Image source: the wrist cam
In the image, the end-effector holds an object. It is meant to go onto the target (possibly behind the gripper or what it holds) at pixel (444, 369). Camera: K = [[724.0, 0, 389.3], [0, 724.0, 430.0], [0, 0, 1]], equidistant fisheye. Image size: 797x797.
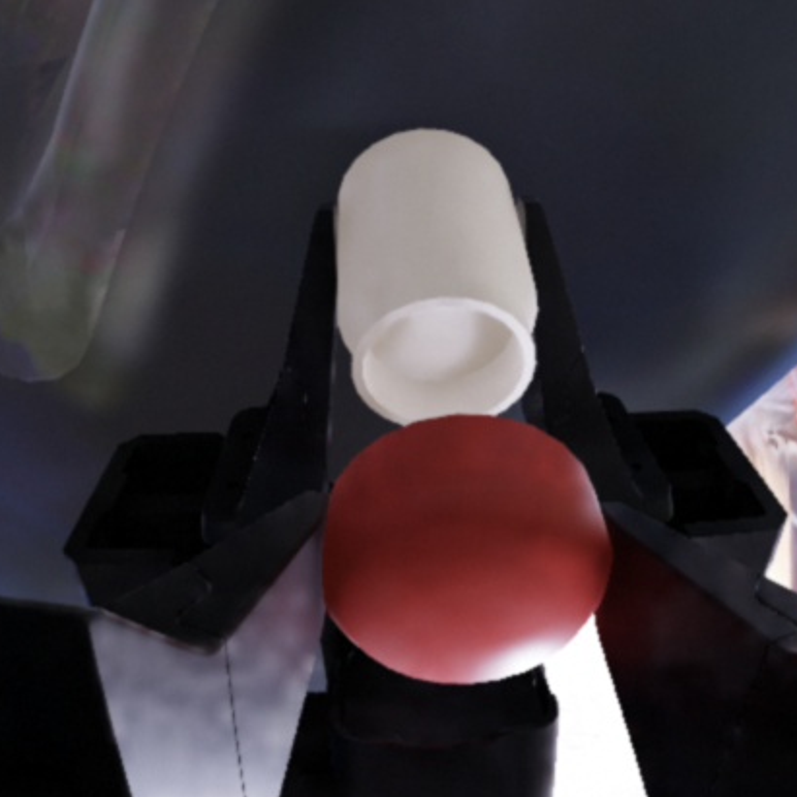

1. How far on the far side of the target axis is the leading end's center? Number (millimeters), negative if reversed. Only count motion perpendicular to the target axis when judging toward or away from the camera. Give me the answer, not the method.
0
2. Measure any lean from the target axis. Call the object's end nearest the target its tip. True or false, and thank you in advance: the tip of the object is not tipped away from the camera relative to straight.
False
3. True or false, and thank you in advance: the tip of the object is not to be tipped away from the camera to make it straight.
True
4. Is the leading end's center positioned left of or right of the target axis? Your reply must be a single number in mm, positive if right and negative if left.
0
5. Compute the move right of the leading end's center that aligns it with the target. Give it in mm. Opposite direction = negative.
0
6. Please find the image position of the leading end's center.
(461, 528)
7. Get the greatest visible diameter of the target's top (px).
184
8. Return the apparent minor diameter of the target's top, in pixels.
130
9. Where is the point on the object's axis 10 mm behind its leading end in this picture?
(466, 575)
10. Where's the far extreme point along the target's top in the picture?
(450, 429)
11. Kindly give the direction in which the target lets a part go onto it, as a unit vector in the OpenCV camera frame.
[-0.03, -0.76, 0.65]
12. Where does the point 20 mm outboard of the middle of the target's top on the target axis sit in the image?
(453, 455)
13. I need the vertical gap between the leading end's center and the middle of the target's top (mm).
34
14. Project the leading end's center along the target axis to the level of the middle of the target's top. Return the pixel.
(445, 370)
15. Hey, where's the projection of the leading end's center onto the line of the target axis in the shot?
(460, 527)
